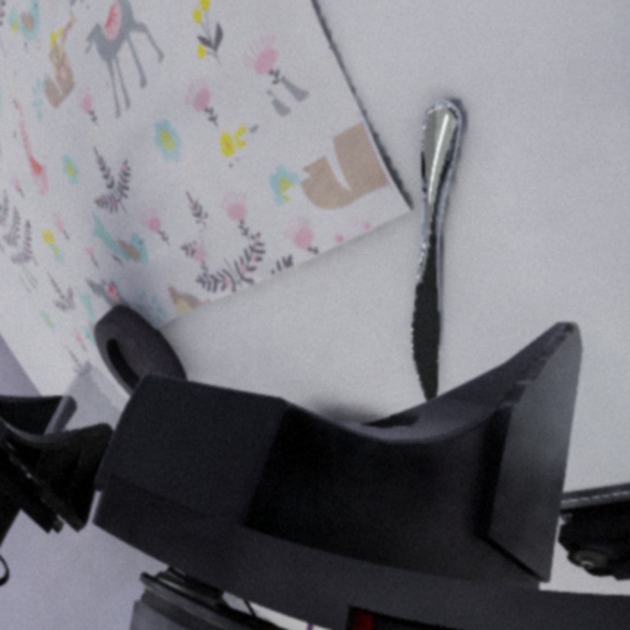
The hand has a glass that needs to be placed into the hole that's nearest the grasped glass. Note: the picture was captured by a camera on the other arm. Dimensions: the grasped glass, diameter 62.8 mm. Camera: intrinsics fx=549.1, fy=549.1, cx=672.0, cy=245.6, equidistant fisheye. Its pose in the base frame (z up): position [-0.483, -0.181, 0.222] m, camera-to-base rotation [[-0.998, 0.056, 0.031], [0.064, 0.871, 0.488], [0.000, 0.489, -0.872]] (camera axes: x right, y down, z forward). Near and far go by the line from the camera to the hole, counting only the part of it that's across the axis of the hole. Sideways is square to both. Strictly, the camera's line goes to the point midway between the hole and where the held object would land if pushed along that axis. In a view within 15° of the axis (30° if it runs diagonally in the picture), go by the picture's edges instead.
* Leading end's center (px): (110, 391)
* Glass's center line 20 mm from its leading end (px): (96, 409)
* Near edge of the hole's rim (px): (140, 360)
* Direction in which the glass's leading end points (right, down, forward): [0.10, -0.56, 0.82]
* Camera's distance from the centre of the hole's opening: 53.5 cm
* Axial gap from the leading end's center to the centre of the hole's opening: 31.5 mm
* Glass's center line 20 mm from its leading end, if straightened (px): (96, 407)
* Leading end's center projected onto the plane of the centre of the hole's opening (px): (132, 366)

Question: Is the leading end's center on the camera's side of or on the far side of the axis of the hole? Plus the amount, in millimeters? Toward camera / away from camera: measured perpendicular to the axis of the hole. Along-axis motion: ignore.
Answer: Hard to tell from this view: probably between 21.0 mm to the camera's side and 6.0 mm to the camera's side. I'd look again from closer, or from another side.

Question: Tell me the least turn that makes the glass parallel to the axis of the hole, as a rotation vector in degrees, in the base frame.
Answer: [5, -6, 0]

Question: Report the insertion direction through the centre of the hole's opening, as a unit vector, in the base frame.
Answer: [0.00, 0.00, -1.00]

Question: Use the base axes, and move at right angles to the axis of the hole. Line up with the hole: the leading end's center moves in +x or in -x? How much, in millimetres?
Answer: Unclear from this view: probably between 2.0 mm +x and 13.0 mm +x. I'd look again from closer, or from another side.

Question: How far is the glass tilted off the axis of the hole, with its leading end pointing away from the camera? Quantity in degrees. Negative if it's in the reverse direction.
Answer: -7
